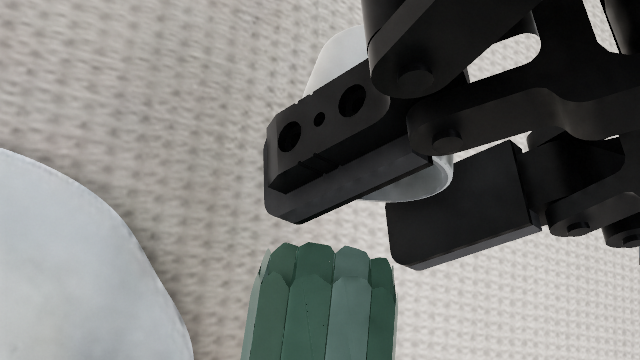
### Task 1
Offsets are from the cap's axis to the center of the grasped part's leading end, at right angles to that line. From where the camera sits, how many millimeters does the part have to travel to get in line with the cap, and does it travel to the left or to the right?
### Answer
7.6 mm, to the right
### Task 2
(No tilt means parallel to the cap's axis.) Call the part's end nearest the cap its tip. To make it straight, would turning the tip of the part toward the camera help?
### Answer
Yes
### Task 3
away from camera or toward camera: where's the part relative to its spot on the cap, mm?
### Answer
away from camera, 1.8 mm
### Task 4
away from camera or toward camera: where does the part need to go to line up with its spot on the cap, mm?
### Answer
toward camera, 1.8 mm
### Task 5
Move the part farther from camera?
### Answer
No
